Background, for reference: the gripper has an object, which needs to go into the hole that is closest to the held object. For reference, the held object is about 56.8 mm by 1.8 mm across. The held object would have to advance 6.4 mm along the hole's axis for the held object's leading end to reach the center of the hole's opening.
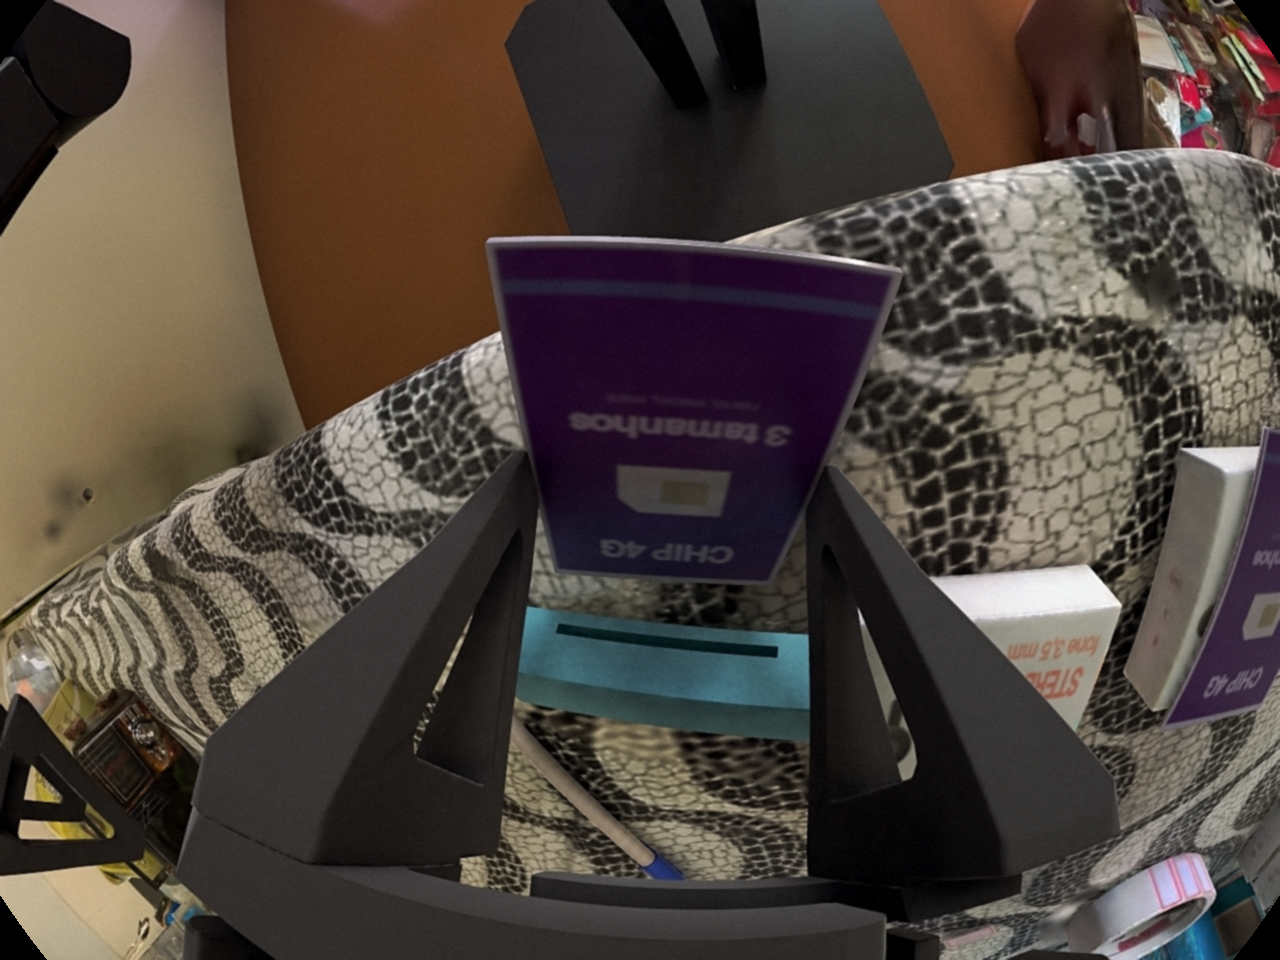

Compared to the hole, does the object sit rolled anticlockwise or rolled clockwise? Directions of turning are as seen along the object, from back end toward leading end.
Anticlockwise
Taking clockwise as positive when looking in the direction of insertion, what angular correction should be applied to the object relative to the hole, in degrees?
8°
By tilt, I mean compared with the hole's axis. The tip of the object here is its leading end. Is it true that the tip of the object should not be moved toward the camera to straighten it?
No
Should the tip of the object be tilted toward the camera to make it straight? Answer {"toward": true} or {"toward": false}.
{"toward": true}
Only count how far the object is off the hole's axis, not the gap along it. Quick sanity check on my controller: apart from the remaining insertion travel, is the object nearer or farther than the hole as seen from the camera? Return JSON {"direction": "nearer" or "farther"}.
{"direction": "farther"}
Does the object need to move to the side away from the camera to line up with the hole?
No
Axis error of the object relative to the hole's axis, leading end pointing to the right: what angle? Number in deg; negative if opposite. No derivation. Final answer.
-9
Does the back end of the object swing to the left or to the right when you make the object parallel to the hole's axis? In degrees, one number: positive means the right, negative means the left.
-9
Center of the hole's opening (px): (662, 642)
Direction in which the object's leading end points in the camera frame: [-0.02, 0.61, 0.79]
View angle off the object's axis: 27°
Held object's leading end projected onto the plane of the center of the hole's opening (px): (666, 591)
